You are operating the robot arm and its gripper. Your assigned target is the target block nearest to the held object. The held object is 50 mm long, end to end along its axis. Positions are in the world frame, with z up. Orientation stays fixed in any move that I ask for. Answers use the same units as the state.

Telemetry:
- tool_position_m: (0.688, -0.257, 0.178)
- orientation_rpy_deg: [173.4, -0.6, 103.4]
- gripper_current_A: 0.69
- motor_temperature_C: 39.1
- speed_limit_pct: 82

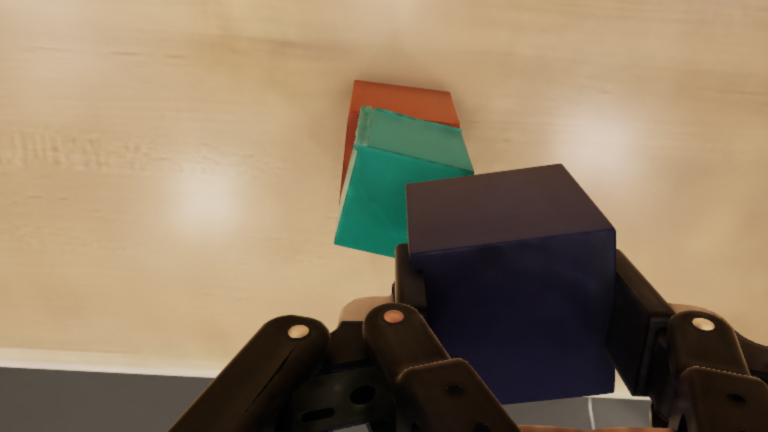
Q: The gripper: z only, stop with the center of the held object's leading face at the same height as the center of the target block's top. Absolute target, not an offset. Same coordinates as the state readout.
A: (0.688, -0.257, 0.145)
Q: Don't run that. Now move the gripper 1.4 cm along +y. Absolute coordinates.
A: (0.688, -0.243, 0.178)
